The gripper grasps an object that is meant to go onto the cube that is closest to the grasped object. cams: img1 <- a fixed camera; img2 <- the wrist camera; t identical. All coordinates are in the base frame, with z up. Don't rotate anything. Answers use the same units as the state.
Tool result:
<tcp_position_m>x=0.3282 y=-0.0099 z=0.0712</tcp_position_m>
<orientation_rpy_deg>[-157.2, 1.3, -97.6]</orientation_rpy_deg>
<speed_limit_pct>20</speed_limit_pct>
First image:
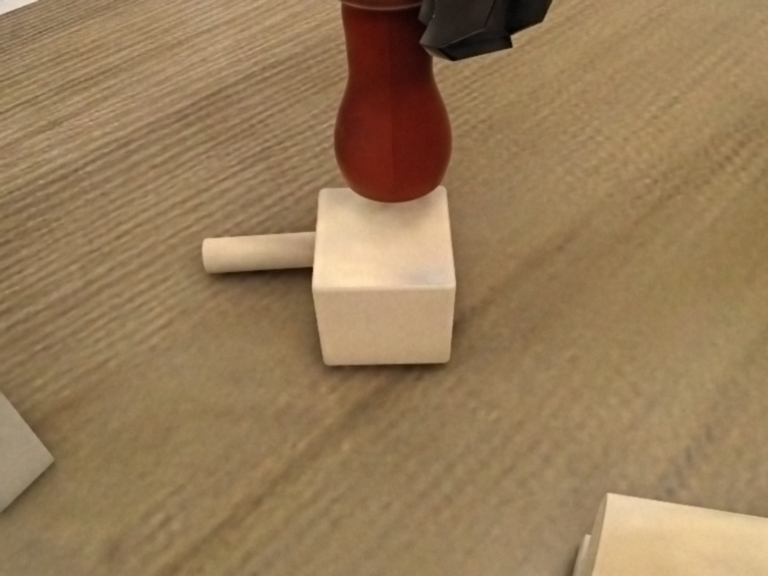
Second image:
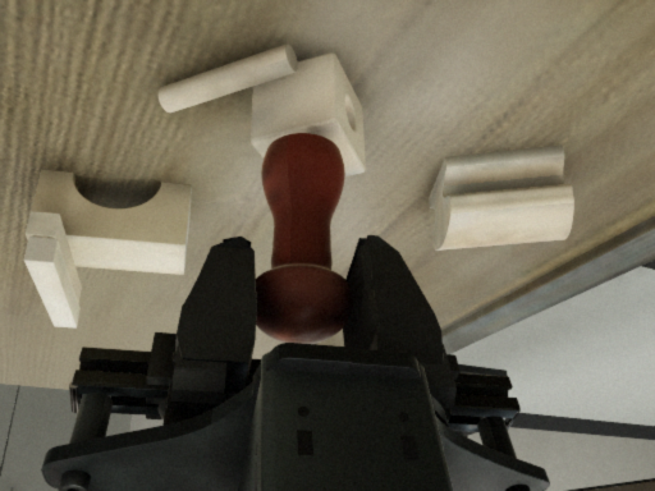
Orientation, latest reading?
[-157.2, 1.3, -97.6]
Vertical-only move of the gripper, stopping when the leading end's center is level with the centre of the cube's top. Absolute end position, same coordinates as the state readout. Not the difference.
x=0.3282 y=-0.0099 z=0.0646
